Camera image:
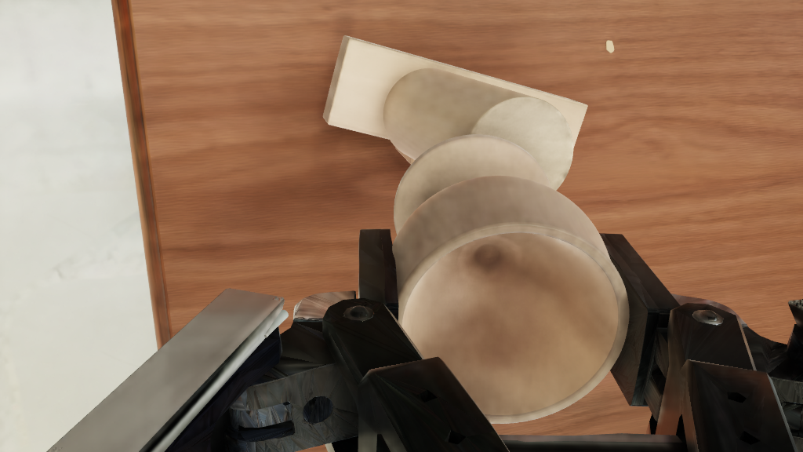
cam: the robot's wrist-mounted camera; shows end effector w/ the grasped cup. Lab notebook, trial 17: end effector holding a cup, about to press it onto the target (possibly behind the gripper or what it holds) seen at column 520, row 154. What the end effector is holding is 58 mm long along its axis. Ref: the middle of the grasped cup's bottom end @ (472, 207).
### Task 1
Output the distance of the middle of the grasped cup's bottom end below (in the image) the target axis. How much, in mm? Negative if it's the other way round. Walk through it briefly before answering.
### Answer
Leading end at (472, 207), target at (520, 154)
Gap along the axis ≈ 8.0 mm
Pushed straight on, it lands at (463, 199)
Its miss has a component of 41.8 px down in the image
Scale that way ≈ 3.58 px/mm
Offset = 41.8 / 3.58 = 11.7 mm
Answer: 11.7
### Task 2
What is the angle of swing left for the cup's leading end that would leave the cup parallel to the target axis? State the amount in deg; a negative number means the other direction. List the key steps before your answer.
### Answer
Leading end at (472, 207)
50 mm back along its center line: (503, 309)
If it were straight, that would be at (548, 277)
The difference has a component of 41.1 px left
At about 4.71 px/mm, that's 41.1 / 4.71 = 8.7 mm
Its back end leans asin(8.7 / 50) = 10° that way, so its leading end points right
Answer: 10
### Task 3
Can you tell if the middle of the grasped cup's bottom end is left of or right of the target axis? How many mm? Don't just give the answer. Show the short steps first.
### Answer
Leading end at (472, 207), target at (520, 154)
Gap along the axis ≈ 8.0 mm
Pushed straight on, it lands at (463, 199)
Its miss has a component of 55.5 px left
Scale that way ≈ 3.51 px/mm
Offset = 55.5 / 3.51 = 15.8 mm
Answer: 15.8 mm left
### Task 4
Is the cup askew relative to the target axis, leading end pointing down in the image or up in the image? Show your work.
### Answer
Leading end at (472, 207)
50 mm back along its center line: (503, 309)
If it were straight, that would be at (548, 277)
The difference has a component of 31.0 px down in the image
At about 4.6 px/mm, that's 31.0 / 4.6 = 6.7 mm
Its back end leans asin(6.7 / 50) = 8° that way, so its leading end points up in the image
Answer: up
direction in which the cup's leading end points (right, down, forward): [-0.04, -0.44, 0.90]
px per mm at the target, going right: 3.5
